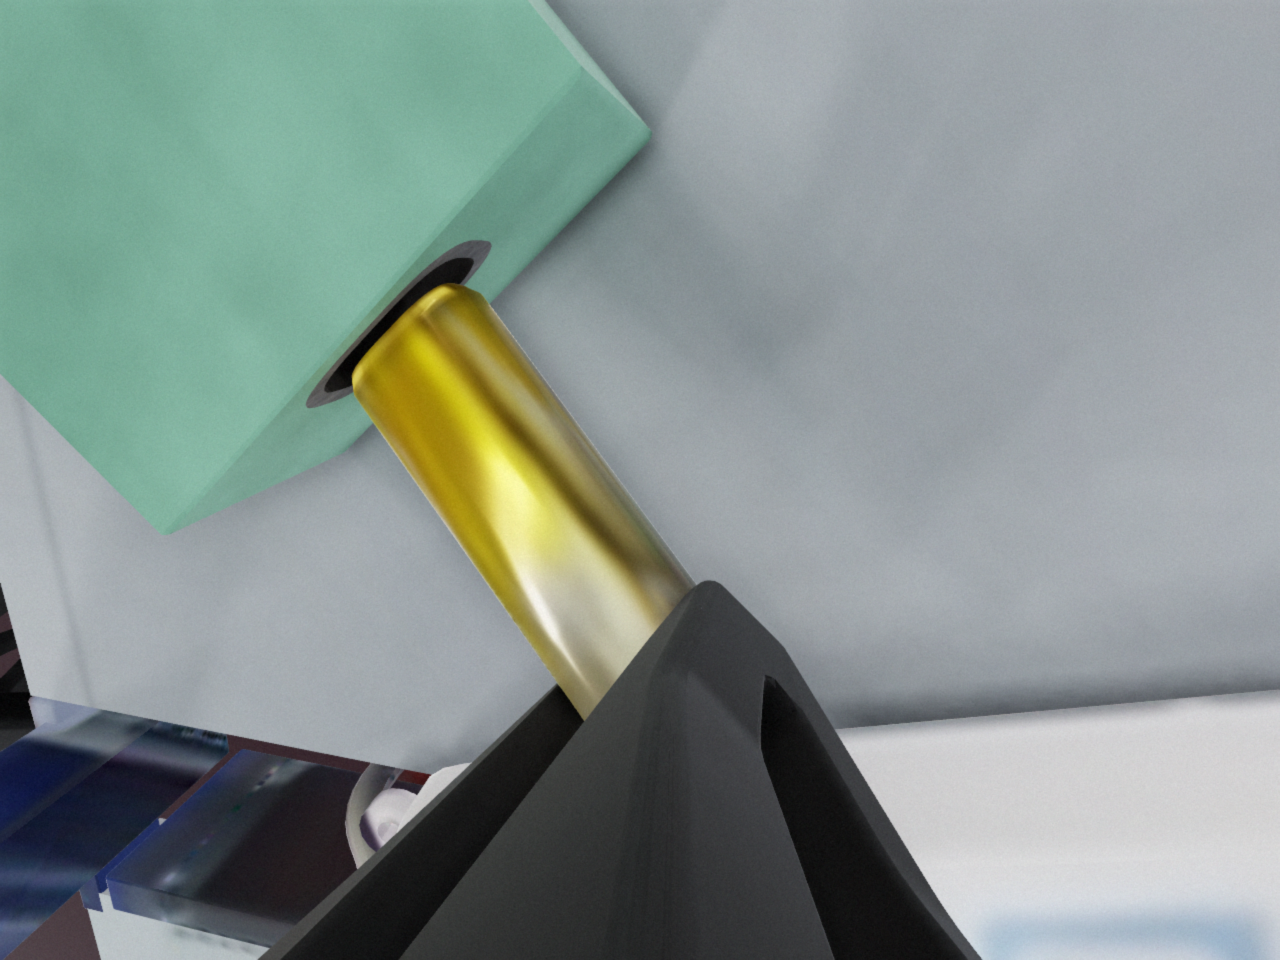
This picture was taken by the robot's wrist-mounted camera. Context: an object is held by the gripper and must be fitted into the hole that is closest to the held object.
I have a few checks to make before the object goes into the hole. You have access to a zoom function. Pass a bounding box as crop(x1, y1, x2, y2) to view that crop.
crop(150, 120, 780, 750)
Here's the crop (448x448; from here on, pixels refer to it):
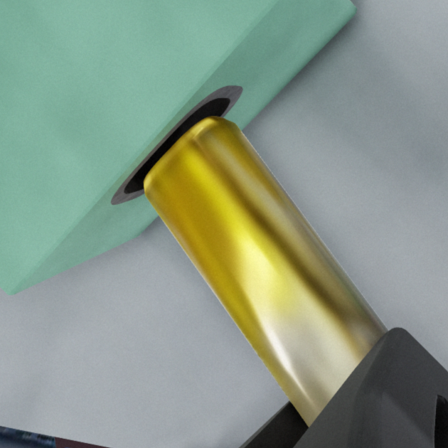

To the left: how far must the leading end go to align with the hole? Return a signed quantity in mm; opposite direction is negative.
0.3

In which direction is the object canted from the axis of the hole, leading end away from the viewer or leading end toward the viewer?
away

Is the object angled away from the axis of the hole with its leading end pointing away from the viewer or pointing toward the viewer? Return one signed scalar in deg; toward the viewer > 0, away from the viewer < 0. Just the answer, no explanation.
-12

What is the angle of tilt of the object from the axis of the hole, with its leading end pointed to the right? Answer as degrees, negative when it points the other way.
6

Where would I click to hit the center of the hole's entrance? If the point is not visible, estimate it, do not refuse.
(177, 146)

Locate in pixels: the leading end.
(183, 150)

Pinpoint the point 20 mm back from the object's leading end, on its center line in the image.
(247, 239)

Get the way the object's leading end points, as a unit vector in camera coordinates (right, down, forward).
[-0.59, -0.80, 0.10]

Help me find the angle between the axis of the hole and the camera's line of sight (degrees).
76

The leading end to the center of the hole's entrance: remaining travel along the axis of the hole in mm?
1.1 mm

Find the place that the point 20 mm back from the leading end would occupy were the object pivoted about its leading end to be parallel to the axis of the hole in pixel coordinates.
(258, 234)

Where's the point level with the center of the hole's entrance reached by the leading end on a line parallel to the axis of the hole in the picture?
(179, 145)
